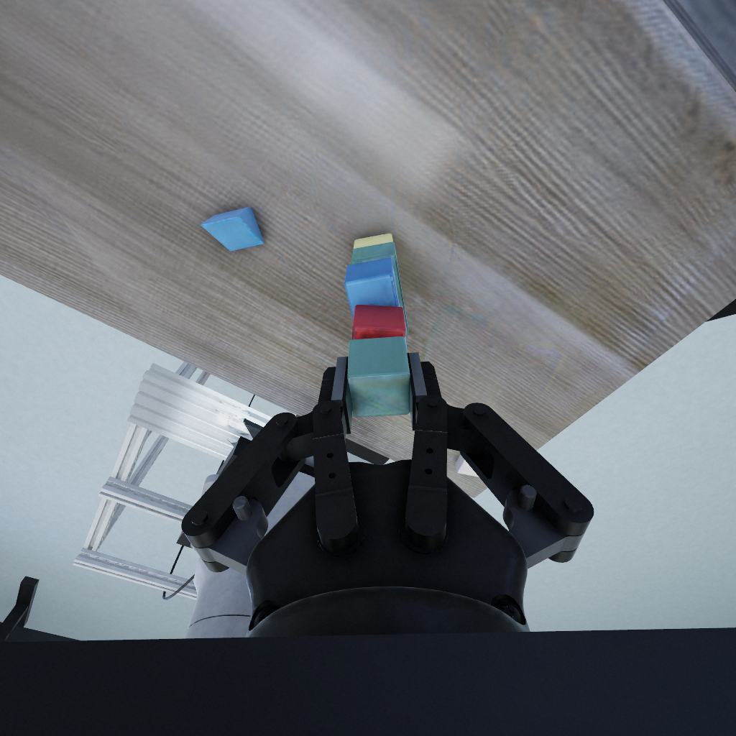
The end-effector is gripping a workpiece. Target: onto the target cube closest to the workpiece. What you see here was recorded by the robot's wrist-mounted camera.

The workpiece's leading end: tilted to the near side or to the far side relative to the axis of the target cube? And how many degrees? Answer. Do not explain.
9 degrees to the near side
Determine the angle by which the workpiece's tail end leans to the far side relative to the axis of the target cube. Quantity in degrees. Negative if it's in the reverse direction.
9
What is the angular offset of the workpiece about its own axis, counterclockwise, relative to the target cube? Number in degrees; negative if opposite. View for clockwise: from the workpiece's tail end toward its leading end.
7
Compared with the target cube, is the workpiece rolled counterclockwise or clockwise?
Counterclockwise
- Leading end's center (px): (378, 358)
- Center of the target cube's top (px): (377, 350)
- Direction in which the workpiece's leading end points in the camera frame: [0.00, -0.68, 0.73]
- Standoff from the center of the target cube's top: 8 mm
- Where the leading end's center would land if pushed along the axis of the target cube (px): (378, 351)
